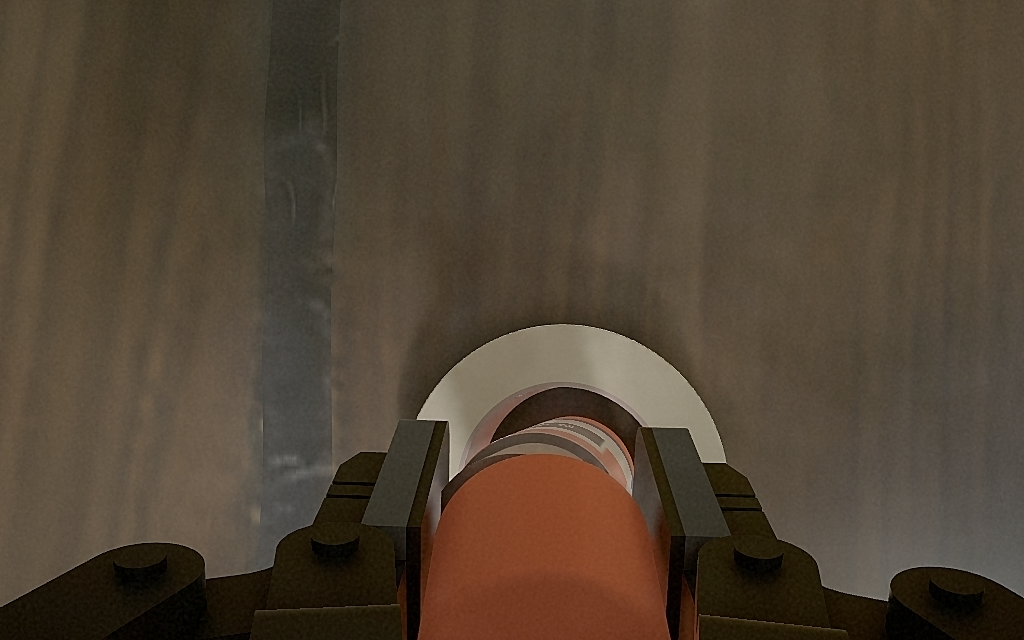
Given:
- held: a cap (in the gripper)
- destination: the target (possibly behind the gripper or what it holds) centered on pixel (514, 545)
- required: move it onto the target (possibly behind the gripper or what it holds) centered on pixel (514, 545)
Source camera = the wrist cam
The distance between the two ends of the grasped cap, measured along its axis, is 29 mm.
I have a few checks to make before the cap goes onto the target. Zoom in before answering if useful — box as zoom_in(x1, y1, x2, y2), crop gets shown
zoom_in(340, 250, 730, 640)
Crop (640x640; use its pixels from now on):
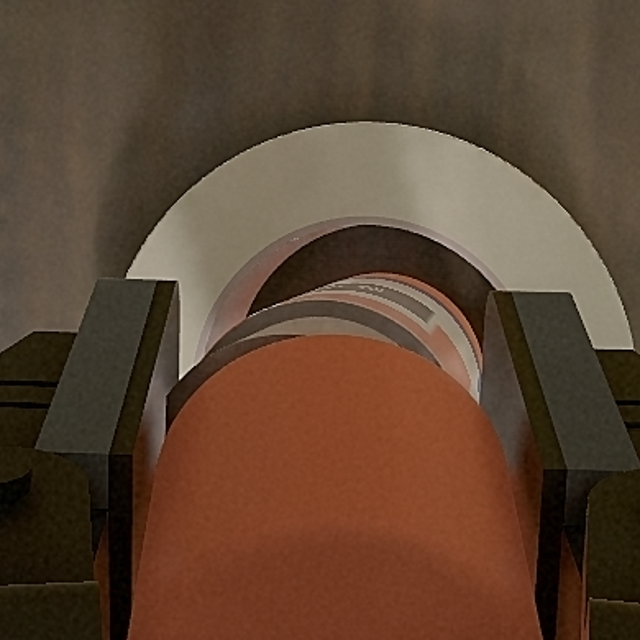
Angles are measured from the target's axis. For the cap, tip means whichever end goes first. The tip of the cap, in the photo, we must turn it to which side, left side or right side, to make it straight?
right
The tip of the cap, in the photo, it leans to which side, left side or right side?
left
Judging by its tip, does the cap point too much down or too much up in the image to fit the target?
up
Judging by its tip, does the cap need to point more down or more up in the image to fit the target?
down
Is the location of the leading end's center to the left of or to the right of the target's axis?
Right
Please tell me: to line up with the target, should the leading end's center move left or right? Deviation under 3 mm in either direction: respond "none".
Left
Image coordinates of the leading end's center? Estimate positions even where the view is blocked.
(331, 499)
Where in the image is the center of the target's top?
(286, 484)
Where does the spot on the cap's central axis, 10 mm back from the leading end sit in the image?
(332, 566)
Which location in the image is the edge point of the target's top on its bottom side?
(286, 638)
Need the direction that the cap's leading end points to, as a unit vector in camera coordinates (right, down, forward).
[0.02, -0.27, 0.96]
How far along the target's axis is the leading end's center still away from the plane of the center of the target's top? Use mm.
Unclear when looking along the axis: probably 2 to 18 mm. A side view would settle it.
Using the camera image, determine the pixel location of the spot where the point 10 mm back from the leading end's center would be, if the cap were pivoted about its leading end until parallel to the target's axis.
(316, 521)
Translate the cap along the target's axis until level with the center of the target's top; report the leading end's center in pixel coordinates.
(339, 487)
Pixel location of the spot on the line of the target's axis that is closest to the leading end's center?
(275, 496)
